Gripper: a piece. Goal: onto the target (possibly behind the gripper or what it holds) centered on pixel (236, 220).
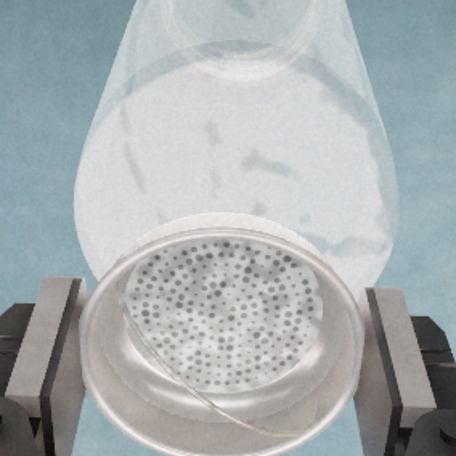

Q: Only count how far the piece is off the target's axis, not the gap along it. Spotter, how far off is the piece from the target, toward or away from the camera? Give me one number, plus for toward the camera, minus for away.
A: -9 mm

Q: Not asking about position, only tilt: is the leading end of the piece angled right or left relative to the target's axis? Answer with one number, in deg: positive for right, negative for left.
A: -1
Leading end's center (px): [222, 311]
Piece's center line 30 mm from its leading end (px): [220, 410]
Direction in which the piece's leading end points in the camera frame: [-0.01, -0.57, 0.82]
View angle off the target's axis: 28°
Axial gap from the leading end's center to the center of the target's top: 20 mm
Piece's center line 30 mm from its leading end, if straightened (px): [218, 411]
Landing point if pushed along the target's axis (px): [225, 259]
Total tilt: 1°
